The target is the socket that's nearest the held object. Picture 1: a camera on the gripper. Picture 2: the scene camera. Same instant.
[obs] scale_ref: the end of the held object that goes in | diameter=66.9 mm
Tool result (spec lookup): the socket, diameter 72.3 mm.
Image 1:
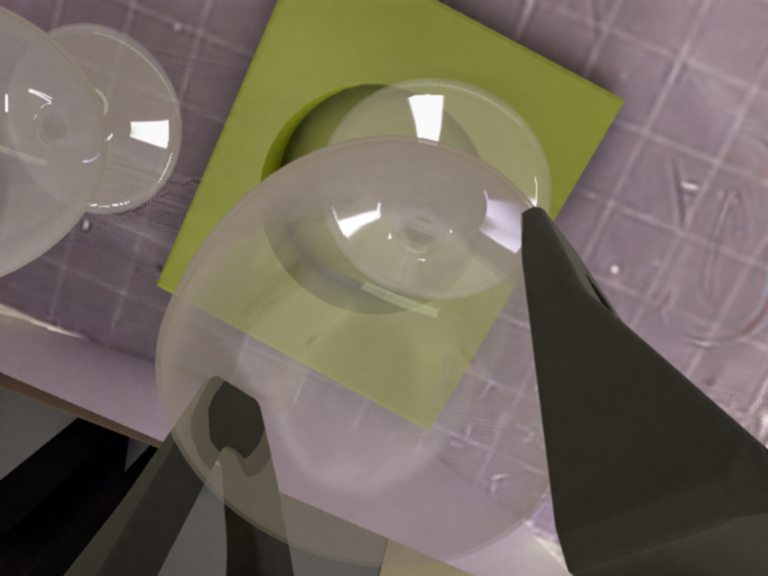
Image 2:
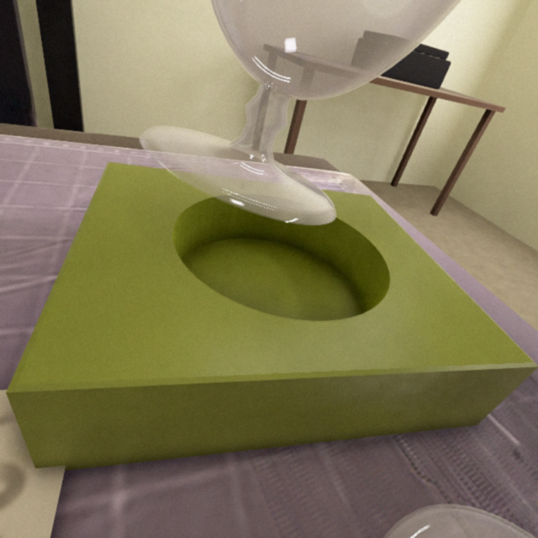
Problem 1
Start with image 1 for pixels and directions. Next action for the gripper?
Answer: Swing the held object's back end 11.4 degrees up in the image, pivoting on its leading end. Shift the held object 2.04 cm left and 0.56 cm down in the image. Then guide it straight in.
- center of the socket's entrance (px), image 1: x=371, y=203
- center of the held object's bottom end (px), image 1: x=433, y=194
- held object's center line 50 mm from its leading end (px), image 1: x=407, y=269
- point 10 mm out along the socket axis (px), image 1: x=366, y=209
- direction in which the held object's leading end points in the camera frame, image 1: [0.17, -0.45, 0.88]
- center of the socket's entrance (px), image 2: x=284, y=242
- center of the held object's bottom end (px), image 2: x=244, y=174
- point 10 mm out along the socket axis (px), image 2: x=292, y=216
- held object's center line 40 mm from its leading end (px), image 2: x=294, y=40
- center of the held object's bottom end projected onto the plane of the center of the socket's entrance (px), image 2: x=236, y=215
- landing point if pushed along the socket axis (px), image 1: x=437, y=187

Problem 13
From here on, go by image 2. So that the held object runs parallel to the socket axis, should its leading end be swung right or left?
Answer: right

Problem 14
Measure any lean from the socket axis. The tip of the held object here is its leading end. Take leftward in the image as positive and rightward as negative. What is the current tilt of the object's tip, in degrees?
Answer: 9.4°

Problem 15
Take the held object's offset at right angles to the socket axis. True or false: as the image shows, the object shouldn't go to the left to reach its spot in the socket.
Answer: True

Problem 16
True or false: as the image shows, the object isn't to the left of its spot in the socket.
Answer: False
